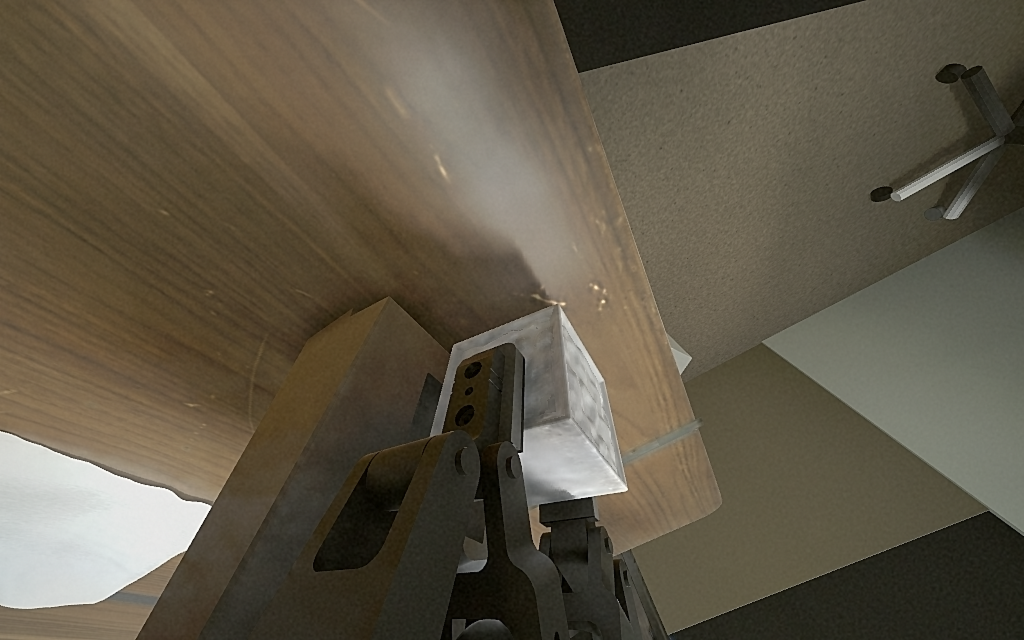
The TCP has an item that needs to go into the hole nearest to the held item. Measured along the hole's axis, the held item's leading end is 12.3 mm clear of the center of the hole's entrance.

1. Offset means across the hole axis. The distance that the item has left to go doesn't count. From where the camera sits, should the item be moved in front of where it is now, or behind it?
in front

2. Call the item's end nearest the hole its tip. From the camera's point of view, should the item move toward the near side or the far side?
Toward the near side.

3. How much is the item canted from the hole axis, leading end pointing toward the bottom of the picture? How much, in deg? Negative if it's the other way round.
0

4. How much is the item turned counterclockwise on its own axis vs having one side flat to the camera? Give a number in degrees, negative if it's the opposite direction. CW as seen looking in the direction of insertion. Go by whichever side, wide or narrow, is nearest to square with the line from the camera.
-36

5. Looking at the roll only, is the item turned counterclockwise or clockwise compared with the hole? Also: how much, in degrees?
clockwise, 1°
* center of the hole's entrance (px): (454,455)
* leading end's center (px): (478,424)
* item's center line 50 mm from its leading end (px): (588,395)
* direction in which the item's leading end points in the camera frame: [-0.86, 0.34, 0.37]
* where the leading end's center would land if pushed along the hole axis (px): (456,430)
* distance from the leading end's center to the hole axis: 10.6 mm
